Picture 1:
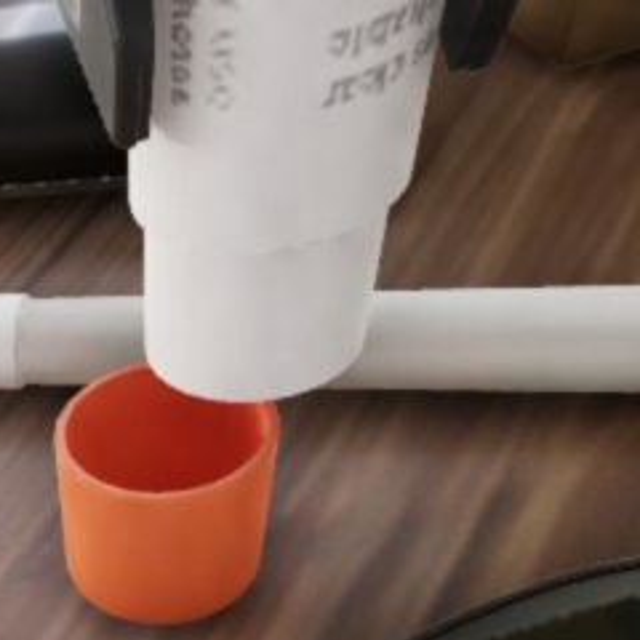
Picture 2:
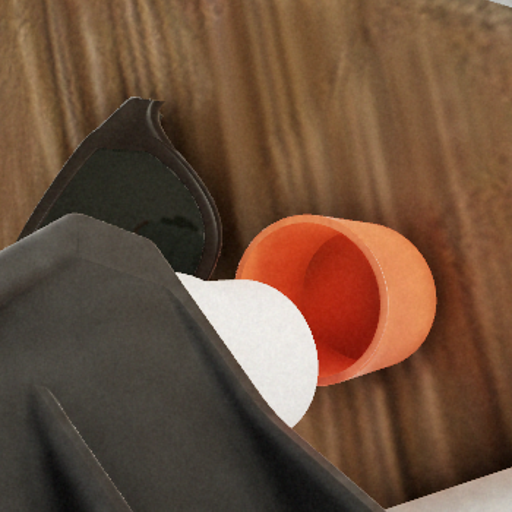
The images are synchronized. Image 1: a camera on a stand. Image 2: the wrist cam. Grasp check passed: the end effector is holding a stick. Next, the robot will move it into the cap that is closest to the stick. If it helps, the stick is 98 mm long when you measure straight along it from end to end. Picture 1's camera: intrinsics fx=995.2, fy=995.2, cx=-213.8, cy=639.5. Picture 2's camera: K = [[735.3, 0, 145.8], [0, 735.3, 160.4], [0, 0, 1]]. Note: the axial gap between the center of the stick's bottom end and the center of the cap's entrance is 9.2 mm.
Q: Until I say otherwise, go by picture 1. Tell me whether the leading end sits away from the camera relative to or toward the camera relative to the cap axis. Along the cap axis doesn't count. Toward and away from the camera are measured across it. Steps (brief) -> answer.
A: Picture 1: leading end at (250, 338), cap at (163, 425)
Picture 2: leading end at (244, 358), cap at (305, 298)
Let g be the gap along the axis, d the offset away from picture 1's camera, and s the offset to the right in picture 1
s ≈ 9.4 mm
In picture 1 it looks 9.6 mm out along the axis: 0.75 g + 0.66 d - 0.03 s = 9.6
In picture 2 it looks 8.1 mm across the axis (down is positive): 0.9 d + 0.43 s = 8.1
Solving: g = 9.2 mm, d = 4.5 mm
Answer: away
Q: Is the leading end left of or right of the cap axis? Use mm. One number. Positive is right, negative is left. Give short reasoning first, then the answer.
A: Leading end at (250, 338), cap at (163, 425)
Gap along the axis ≈ 9.2 mm
Pushed straight in, it lands at (245, 399)
Its miss has a component of 80.7 px right
Scale that way ≈ 8.59 px/mm
Offset = 80.7 / 8.59 = 9.4 mm
Answer: 9.4
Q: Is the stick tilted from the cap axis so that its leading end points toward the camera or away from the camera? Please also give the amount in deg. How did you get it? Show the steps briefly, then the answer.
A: Leading end at (250, 338)
30 mm back along its center line: (272, 74)
If it were straight, that would be at (276, 77)
The difference has a component of 3.4 px away from the camera
At about 5.01 px/mm, that's 3.4 / 5.01 = 0.7 mm
Its back end leans asin(0.7 / 30) = 1° that way, so its leading end points toward the camera
Answer: 1° toward
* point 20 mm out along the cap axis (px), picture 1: (165, 287)
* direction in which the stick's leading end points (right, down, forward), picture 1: [0.27, 0.63, 0.73]
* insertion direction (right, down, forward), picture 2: [0.61, 0.11, 0.78]
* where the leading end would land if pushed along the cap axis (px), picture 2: (274, 352)
